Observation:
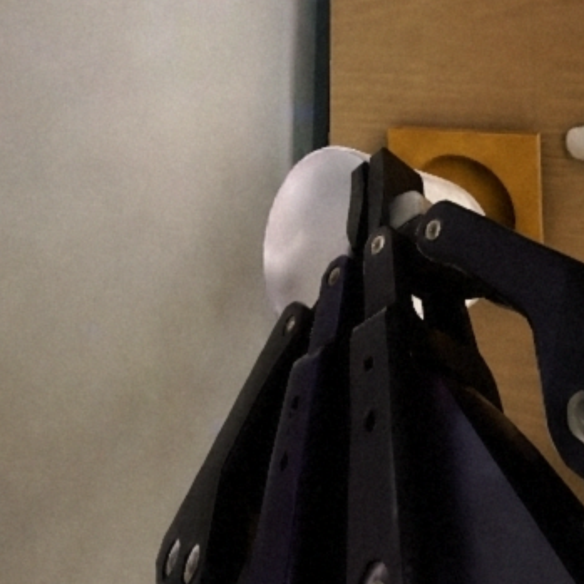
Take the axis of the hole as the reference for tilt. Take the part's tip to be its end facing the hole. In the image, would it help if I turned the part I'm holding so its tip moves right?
No

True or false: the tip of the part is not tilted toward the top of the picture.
True

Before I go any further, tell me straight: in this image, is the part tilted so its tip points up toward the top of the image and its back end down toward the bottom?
No

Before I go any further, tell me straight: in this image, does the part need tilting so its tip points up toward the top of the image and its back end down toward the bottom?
Yes

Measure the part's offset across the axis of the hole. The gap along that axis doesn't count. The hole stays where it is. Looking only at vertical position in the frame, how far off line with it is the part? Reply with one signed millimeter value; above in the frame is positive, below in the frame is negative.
-5.9 mm

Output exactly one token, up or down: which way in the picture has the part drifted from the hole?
down
